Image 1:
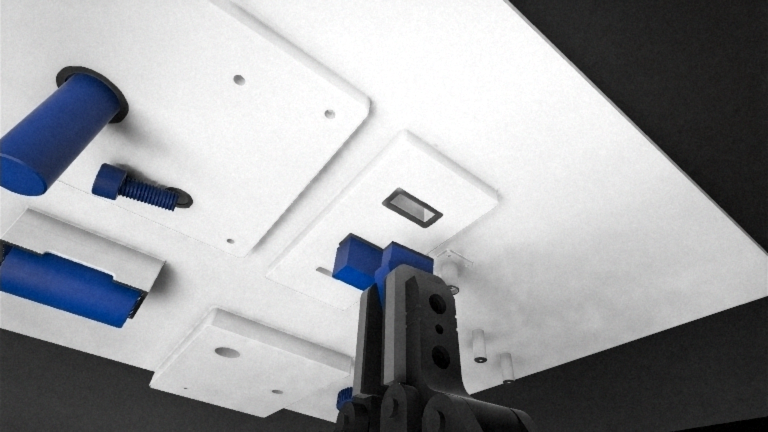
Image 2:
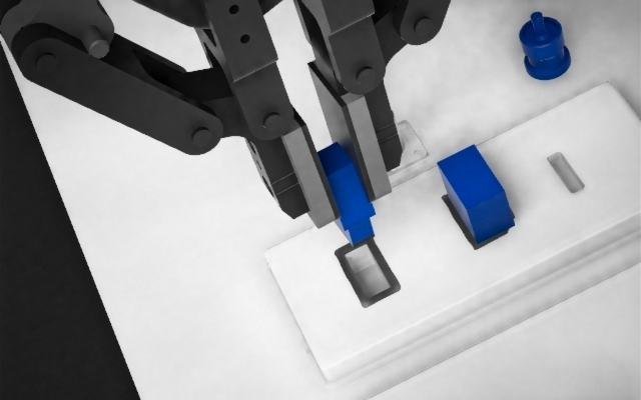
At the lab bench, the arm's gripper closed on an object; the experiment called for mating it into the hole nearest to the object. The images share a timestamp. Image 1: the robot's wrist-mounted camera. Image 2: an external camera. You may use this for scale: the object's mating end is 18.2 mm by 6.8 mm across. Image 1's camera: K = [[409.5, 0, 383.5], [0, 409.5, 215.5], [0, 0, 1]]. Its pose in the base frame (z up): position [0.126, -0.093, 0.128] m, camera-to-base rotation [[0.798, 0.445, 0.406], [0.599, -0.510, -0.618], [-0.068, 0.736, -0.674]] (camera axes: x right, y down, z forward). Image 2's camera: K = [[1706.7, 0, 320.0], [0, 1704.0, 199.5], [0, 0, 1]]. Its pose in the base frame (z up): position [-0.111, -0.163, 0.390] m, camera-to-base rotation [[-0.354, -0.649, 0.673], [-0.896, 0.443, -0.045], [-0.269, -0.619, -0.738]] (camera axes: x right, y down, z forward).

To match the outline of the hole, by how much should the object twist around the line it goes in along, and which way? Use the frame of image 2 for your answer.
Clockwise, 6°.
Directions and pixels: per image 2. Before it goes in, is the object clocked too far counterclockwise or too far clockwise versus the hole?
counterclockwise
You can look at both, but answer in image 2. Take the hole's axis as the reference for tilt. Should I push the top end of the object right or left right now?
Left
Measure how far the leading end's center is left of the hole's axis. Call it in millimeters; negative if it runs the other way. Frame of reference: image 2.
-0.7
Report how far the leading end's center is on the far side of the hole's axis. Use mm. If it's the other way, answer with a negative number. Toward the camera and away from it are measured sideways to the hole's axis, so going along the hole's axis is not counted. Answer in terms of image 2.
-0.9
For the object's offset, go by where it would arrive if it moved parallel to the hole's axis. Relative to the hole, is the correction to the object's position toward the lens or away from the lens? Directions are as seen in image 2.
Away from the lens
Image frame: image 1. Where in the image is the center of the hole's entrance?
(412, 209)
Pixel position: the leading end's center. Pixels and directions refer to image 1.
(408, 253)
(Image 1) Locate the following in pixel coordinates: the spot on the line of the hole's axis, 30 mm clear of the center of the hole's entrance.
(411, 269)
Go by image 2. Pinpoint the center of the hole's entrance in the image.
(366, 269)
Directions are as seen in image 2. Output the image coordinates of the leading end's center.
(349, 222)
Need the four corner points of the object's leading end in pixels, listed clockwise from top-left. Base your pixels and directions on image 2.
(323, 208), (344, 196), (375, 236), (353, 248)
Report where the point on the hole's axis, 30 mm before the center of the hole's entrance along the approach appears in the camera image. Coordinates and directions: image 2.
(339, 205)
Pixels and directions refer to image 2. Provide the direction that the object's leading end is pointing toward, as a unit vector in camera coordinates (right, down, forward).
[0.20, 0.65, 0.73]
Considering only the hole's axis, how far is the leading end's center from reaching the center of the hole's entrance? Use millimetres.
23.2 mm
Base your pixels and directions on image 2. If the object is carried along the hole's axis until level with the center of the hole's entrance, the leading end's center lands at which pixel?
(369, 271)
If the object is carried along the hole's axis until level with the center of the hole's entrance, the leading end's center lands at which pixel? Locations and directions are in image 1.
(410, 209)
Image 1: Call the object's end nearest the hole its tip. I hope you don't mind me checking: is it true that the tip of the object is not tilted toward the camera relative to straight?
No
